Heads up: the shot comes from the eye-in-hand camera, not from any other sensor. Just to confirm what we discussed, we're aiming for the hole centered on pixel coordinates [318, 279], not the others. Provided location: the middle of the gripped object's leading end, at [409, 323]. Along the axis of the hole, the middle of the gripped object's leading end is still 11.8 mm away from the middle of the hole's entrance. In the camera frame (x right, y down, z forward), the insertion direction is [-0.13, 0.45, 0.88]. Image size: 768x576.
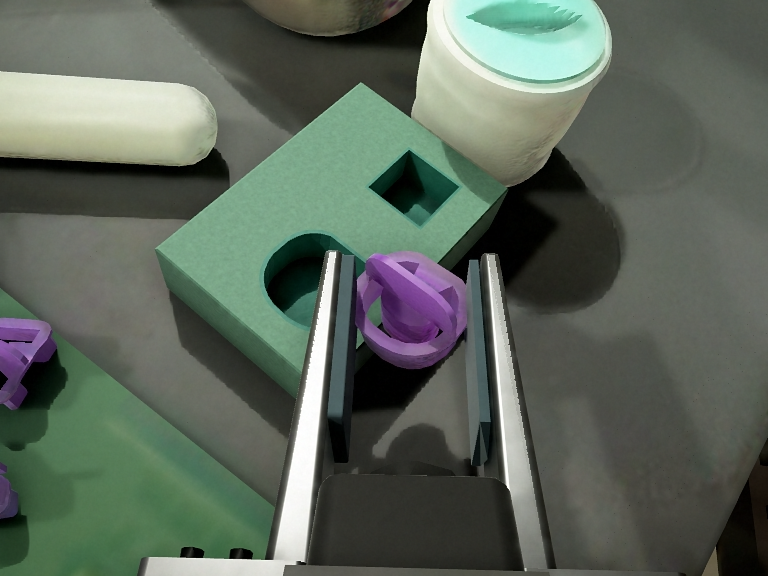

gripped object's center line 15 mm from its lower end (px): [410, 293]
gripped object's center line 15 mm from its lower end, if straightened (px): [420, 297]
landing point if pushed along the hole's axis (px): [402, 341]
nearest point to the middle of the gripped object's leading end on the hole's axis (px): [320, 258]

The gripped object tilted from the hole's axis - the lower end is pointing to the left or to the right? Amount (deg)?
9° right

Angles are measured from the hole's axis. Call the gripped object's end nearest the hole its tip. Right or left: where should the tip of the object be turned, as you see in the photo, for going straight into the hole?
left

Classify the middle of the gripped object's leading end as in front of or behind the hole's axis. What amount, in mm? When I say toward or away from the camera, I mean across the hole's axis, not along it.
12.5 mm in front

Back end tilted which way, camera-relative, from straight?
Away from the camera.

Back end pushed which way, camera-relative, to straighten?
Toward the camera.
